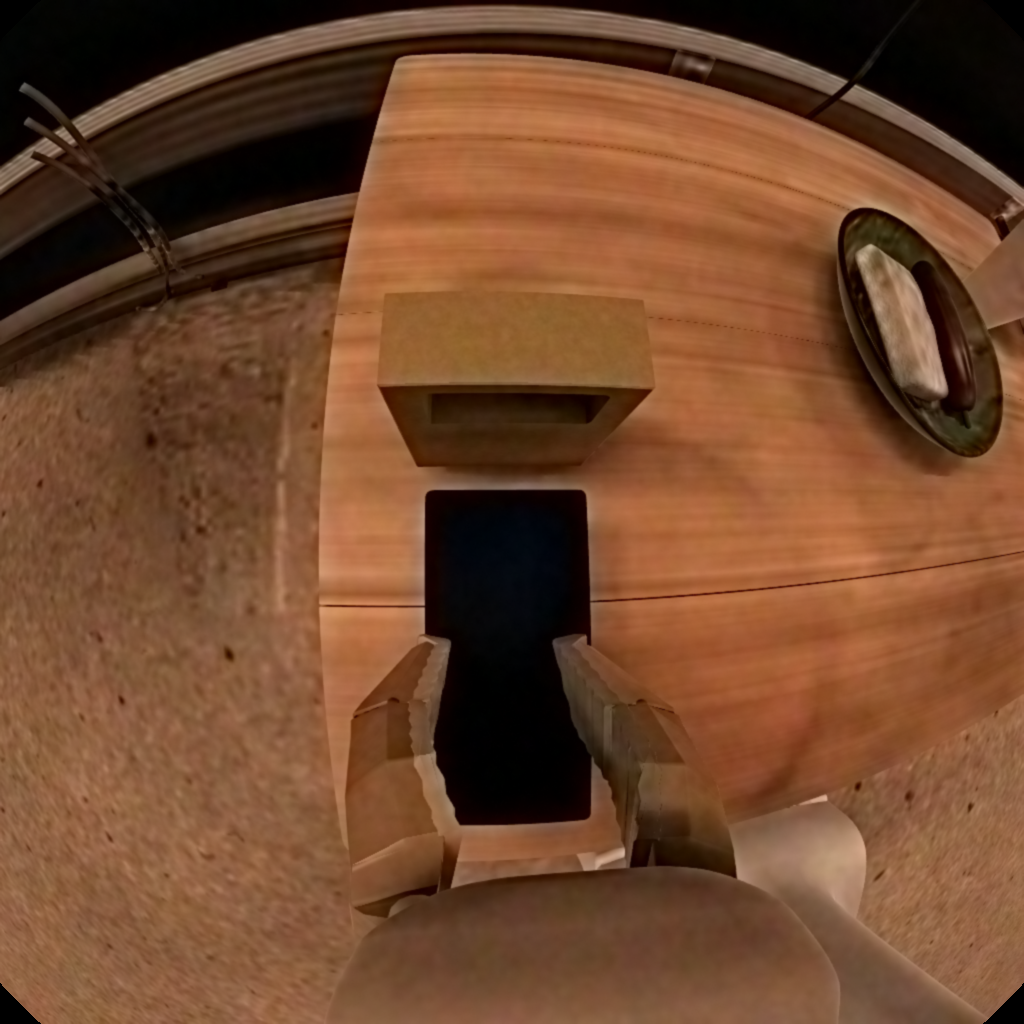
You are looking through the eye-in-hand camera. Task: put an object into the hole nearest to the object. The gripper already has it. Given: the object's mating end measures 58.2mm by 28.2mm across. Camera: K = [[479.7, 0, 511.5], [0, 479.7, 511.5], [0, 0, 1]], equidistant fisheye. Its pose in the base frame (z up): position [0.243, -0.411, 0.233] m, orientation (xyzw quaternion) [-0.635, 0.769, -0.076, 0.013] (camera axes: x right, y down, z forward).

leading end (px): [504, 495]
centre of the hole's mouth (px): [513, 409]
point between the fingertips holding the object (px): [507, 653]
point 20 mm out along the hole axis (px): [515, 467]
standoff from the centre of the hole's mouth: 23.8 mm
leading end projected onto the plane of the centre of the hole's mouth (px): [503, 434]
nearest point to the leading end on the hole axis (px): [515, 479]

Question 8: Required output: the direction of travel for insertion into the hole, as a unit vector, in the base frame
[0.99, -0.17, 0.00]

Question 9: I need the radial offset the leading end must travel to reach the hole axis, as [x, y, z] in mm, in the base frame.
[-0.3, -1.7, 29.1]

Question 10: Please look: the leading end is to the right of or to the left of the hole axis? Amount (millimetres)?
3.9 mm left

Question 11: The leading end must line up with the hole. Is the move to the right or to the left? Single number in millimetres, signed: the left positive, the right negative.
-3.9

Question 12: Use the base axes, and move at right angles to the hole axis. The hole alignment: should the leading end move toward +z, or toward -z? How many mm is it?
29.1 mm +z

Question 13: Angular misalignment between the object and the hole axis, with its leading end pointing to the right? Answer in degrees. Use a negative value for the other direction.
0

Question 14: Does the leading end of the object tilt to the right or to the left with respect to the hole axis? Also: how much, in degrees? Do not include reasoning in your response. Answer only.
0°

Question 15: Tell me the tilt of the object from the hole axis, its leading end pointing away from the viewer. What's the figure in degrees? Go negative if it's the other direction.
0

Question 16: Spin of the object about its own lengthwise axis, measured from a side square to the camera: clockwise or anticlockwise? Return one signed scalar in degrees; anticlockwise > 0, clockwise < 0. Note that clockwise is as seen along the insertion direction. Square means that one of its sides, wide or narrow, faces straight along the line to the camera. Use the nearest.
-3

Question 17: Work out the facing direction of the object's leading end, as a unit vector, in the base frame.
[0.98, -0.18, -0.01]

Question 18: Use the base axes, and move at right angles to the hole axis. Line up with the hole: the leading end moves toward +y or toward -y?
-y

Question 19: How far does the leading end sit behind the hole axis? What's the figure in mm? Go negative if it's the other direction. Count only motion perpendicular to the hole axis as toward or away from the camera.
28.9

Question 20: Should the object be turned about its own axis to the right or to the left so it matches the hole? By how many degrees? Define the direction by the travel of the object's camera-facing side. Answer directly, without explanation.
1° right
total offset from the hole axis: 29.1 mm
